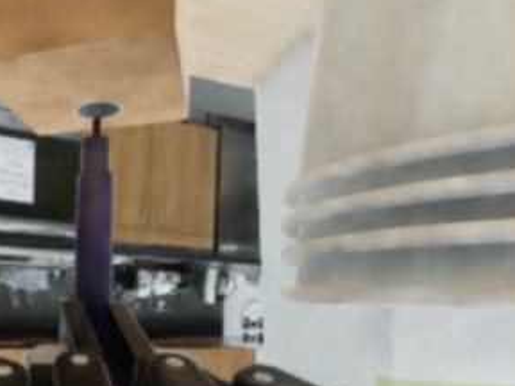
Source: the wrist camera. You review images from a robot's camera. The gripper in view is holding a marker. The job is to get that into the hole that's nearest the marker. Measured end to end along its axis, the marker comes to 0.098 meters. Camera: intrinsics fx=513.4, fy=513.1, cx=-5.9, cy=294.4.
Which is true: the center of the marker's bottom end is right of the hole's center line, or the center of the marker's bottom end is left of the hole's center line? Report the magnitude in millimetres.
0 mm
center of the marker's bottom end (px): [96, 116]
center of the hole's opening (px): [98, 110]
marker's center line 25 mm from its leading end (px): [95, 193]
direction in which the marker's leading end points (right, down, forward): [0.03, -1.00, 0.02]
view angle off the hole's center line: 70.3°
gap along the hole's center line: 3 mm
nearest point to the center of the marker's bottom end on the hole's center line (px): [98, 120]
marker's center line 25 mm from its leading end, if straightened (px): [95, 193]
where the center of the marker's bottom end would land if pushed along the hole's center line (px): [96, 107]
